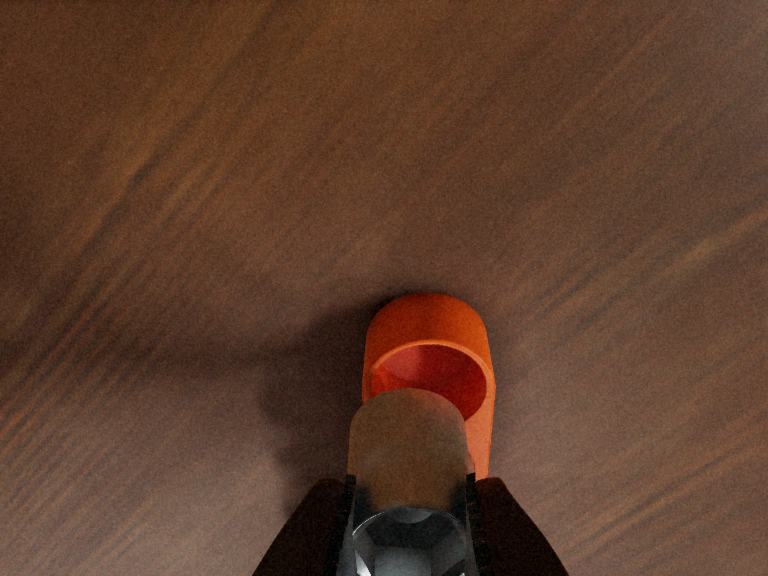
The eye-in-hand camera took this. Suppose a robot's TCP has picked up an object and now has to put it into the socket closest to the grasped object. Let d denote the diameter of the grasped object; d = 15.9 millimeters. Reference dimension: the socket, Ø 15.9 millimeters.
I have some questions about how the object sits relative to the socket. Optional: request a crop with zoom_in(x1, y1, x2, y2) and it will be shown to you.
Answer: zoom_in(240, 266, 550, 576)
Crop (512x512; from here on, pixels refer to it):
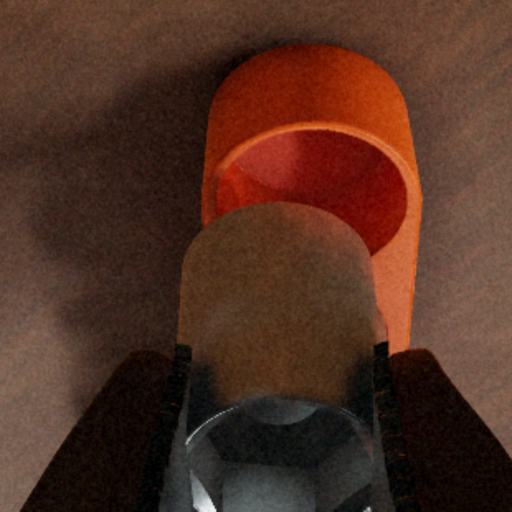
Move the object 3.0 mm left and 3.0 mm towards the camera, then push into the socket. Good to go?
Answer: Not yet. That move goes the wrong way. Swing the object's tail end 3° away from the camera, pivoting on its leading end. Shift the object 3.0 mm right and 3.0 mm towards the camera. Then slide it straight in.
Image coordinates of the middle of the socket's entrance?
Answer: [311, 203]
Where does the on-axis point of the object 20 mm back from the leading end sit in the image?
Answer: [283, 465]
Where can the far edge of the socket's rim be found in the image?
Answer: [312, 271]
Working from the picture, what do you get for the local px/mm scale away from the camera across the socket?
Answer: 8.8
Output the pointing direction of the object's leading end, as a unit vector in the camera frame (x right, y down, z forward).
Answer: [0.00, -0.54, 0.84]
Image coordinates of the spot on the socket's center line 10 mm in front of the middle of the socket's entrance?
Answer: [315, 290]
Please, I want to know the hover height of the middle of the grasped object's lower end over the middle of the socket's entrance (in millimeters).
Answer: 4.9 mm
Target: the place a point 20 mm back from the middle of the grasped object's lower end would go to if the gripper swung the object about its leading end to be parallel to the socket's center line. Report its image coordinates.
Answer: [279, 474]
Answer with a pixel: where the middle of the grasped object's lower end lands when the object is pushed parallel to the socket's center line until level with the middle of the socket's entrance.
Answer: [276, 230]
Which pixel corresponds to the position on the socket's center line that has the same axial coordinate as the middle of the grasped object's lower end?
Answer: [313, 244]
